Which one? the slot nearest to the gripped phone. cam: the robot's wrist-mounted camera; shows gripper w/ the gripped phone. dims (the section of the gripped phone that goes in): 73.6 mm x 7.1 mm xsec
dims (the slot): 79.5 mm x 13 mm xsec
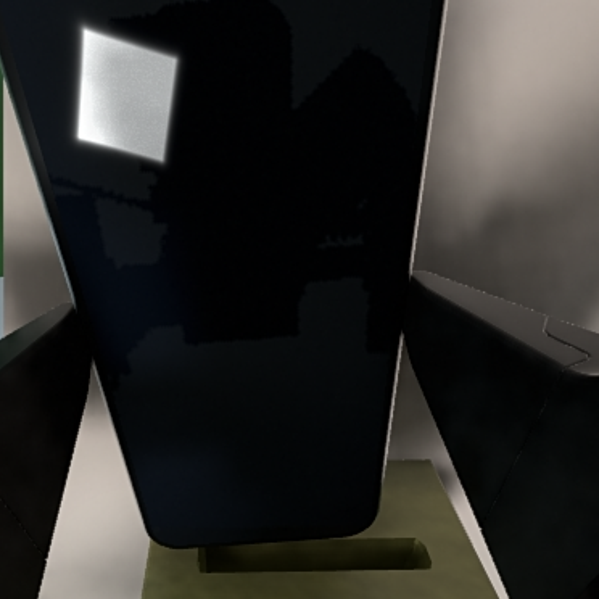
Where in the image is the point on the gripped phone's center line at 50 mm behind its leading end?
[251, 410]
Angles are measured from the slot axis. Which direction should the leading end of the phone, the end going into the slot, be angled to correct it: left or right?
left
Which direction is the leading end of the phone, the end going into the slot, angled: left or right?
right
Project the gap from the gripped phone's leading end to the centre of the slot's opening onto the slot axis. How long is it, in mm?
9.8 mm
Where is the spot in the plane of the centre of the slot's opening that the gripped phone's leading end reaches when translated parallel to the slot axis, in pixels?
[260, 555]
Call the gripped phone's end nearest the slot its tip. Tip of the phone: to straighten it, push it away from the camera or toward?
Away
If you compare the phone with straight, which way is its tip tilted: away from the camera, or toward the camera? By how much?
Toward the camera, 3 degrees
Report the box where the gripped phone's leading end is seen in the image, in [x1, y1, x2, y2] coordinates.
[167, 524, 356, 551]
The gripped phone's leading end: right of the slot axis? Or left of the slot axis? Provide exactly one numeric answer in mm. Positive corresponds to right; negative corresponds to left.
-17.6
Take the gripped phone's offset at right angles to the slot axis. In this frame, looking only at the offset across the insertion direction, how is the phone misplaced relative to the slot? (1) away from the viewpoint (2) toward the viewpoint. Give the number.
2
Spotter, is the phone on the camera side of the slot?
Yes
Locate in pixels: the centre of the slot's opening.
[313, 554]
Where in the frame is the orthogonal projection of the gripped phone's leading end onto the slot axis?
[316, 537]
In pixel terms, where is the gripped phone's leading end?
[262, 538]
